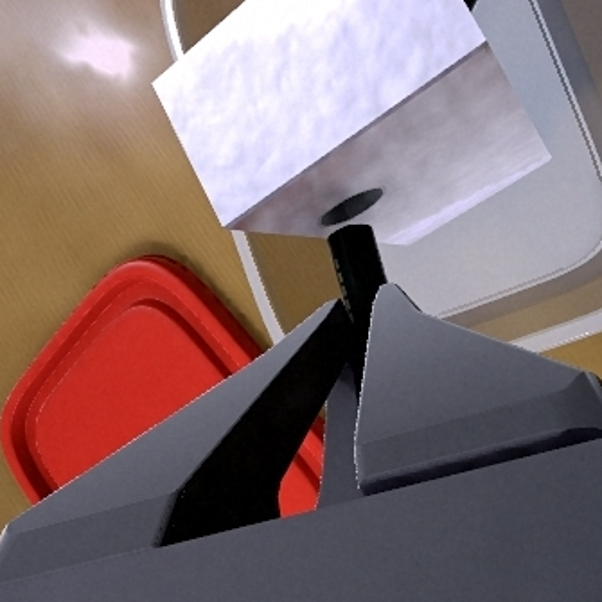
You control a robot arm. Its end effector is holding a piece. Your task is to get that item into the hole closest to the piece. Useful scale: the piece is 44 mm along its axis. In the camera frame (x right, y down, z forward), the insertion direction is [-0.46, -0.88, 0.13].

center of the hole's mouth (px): [351, 208]

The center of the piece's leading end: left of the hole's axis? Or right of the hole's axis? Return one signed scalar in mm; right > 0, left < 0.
-3

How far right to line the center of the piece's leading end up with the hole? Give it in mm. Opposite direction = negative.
3
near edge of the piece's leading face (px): [344, 220]

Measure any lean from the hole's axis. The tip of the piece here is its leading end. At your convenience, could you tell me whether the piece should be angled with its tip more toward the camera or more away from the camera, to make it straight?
Toward

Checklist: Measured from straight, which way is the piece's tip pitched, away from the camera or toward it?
The tip is pitched 5° away from the camera.
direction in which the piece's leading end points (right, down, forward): [-0.26, -0.94, 0.21]
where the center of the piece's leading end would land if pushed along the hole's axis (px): [341, 214]

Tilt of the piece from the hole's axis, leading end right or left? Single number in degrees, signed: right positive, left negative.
11

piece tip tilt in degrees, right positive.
11
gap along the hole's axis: 3 mm
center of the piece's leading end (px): [347, 227]
